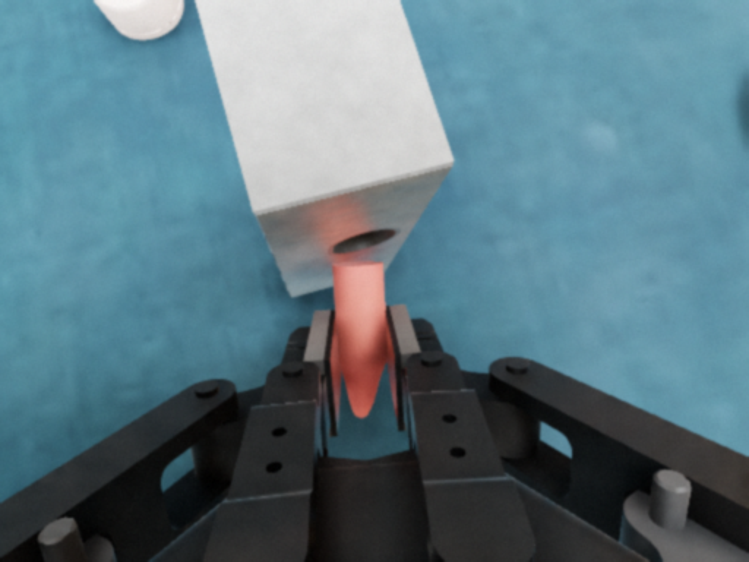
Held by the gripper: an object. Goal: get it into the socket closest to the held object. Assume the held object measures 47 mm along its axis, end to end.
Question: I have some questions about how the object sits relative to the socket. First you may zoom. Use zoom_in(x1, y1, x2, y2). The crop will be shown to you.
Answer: zoom_in(230, 210, 520, 500)
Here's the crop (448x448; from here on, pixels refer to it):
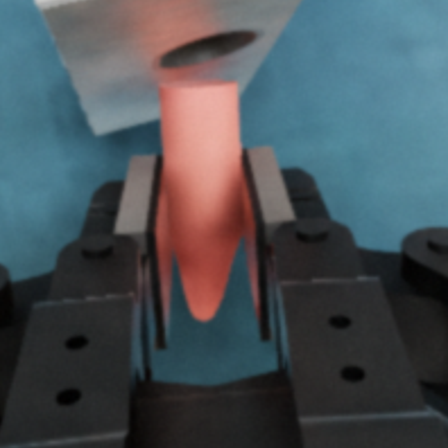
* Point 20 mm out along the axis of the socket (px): (239, 156)
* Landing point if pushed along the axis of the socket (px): (192, 68)
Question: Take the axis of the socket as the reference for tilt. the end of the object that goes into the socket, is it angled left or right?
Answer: right
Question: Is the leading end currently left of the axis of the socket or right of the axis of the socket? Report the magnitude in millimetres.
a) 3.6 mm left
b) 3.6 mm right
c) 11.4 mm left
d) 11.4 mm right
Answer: a
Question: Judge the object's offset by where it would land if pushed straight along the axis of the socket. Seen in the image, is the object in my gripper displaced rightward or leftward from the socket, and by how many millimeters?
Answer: Leftward, 3.6 mm
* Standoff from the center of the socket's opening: 3.1 mm
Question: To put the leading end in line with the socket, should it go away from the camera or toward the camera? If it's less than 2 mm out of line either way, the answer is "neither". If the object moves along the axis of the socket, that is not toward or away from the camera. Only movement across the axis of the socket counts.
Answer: Toward
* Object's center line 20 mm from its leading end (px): (202, 183)
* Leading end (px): (197, 83)
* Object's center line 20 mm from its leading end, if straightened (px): (226, 181)
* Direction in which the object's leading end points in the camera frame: [-0.05, -0.99, -0.12]
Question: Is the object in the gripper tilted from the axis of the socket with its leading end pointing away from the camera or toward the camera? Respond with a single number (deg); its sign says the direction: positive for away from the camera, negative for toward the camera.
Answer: -15
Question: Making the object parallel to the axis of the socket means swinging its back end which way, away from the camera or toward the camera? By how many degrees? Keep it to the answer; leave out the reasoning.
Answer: 15° toward
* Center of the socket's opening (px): (207, 49)
